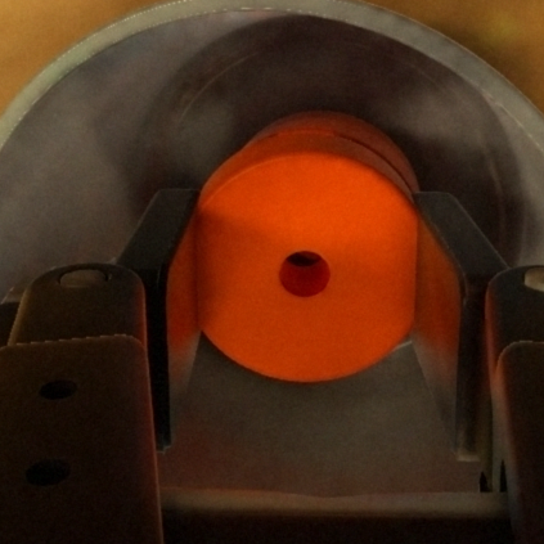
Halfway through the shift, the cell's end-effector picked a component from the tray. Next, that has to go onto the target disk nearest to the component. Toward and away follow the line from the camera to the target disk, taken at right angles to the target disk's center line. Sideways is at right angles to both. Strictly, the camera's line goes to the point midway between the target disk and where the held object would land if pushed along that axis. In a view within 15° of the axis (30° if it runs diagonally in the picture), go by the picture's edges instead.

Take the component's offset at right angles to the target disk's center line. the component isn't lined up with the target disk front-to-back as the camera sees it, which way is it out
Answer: forward, toward the camera
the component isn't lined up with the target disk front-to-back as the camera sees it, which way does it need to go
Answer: back, away from the camera
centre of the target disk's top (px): (311,238)
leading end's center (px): (304,242)
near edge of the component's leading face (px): (348,138)
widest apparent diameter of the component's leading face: 234 px
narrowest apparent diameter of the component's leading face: 215 px
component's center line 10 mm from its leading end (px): (306,272)
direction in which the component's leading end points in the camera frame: [0.02, -0.22, 0.97]
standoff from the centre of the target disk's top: 6 mm
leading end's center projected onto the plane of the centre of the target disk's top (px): (310,229)
